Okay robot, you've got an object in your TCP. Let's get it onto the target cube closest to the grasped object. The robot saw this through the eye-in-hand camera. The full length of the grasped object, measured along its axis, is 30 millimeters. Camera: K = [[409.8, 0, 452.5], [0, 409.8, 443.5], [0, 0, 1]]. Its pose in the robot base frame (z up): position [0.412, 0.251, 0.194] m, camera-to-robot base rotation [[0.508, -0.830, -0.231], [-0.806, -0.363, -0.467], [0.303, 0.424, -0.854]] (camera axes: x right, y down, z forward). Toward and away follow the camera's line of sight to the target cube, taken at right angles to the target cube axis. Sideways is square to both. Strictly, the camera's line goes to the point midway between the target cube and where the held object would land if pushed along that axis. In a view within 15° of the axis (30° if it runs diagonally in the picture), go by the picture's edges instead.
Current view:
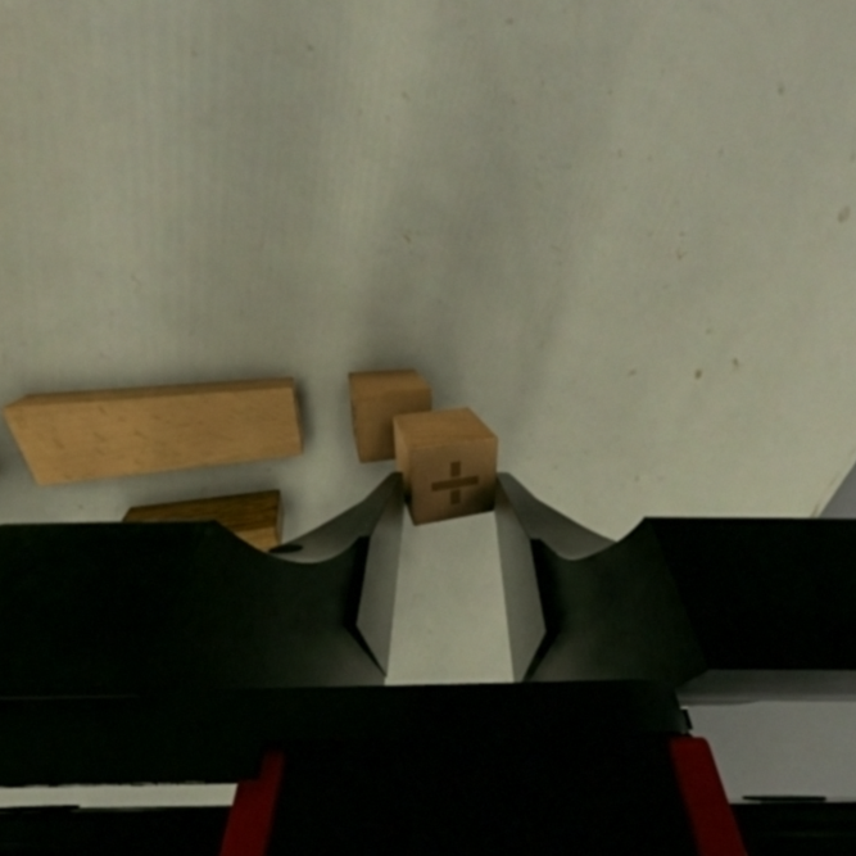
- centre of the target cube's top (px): x=395, y=426
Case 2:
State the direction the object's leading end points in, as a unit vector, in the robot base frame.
[0.00, -0.01, -1.00]
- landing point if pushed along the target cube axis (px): x=427, y=436
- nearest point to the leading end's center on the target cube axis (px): x=399, y=435
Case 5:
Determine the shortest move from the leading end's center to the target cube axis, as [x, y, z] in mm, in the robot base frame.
[-1.7, 14.0, 0.0]
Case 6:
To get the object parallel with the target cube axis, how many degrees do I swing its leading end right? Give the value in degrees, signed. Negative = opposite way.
0
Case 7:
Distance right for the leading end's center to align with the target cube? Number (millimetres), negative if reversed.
-9.3
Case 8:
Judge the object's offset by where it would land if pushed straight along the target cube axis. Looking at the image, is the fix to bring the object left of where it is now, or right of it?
The fix is to bring it left.
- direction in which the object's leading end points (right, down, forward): [-0.30, -0.42, 0.86]
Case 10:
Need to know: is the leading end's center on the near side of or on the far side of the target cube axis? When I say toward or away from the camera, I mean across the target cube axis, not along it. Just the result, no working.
far side
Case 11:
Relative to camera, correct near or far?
Near
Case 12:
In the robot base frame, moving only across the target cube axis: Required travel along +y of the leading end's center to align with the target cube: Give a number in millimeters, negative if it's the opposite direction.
+14.0
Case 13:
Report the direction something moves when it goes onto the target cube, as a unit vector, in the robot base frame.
[0.00, 0.00, -1.00]
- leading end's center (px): x=432, y=445
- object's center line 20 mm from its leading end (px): x=447, y=469
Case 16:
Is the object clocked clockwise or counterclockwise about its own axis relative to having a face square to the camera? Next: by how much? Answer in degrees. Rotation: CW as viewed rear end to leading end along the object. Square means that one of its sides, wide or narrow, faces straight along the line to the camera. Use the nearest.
26° clockwise
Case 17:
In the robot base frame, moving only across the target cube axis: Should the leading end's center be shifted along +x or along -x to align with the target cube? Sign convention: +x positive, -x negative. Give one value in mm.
-1.7
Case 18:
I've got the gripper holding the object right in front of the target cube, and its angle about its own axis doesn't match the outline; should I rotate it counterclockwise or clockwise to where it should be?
Rotate it 2° clockwise.
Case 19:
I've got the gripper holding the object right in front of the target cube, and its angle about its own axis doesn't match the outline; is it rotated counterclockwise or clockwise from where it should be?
It's rotated 2° counterclockwise from where it should be.
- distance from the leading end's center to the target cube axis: 14.1 mm
